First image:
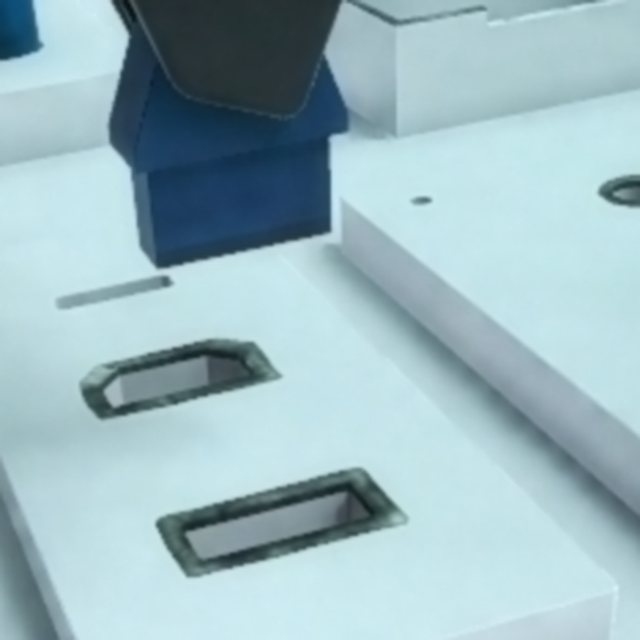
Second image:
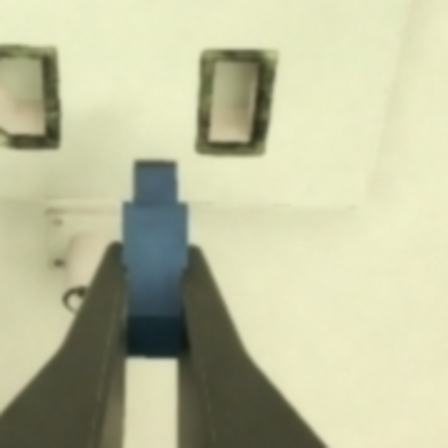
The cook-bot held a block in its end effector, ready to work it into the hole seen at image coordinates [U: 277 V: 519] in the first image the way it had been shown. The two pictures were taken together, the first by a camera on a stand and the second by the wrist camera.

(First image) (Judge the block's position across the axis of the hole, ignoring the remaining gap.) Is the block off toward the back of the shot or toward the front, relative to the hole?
Toward the back

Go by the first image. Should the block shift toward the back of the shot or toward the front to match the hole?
Toward the front

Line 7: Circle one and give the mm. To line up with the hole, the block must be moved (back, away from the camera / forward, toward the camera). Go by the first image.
Forward, toward the camera, 12.8 mm

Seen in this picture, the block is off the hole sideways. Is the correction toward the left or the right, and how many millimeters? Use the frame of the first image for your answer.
Toward the right, 2.2 mm

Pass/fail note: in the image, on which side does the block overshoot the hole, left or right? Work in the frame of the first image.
Left

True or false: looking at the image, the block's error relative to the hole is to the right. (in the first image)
False
